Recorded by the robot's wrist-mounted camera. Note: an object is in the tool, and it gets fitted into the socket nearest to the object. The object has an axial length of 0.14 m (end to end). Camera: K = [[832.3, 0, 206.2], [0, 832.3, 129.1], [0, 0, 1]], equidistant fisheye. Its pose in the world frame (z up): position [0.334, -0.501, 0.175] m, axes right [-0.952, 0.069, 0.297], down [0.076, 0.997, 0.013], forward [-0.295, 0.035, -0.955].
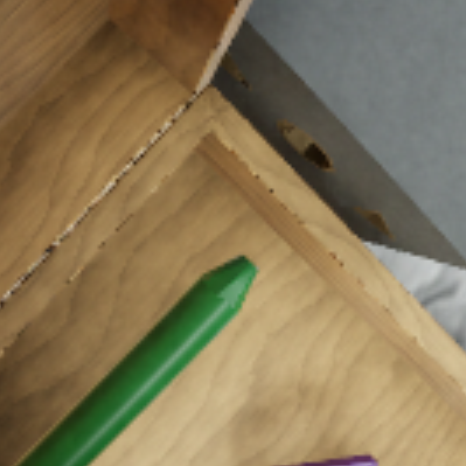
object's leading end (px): (250, 261)
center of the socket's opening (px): (305, 146)
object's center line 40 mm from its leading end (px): (91, 425)
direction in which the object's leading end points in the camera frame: [0.69, -0.72, 0.11]
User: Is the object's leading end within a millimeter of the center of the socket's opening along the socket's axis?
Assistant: no
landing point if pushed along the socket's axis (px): (333, 165)
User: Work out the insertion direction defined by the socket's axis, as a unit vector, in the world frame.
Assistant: [-0.75, -0.67, 0.00]
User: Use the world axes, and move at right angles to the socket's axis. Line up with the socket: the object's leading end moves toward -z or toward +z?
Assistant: -z
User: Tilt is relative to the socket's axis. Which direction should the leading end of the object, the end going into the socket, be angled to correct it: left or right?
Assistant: left
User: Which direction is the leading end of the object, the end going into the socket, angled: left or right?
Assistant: right
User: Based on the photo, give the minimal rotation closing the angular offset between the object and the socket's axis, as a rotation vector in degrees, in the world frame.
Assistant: [3, -4, 0]
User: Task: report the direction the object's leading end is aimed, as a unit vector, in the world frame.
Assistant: [-0.74, -0.66, 0.09]
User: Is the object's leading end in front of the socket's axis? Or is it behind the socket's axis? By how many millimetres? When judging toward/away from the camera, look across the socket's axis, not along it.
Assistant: Hard to tell from this view: somewhere between 9.0 mm in front and 2.0 mm behind. A closer look or another angle would help.
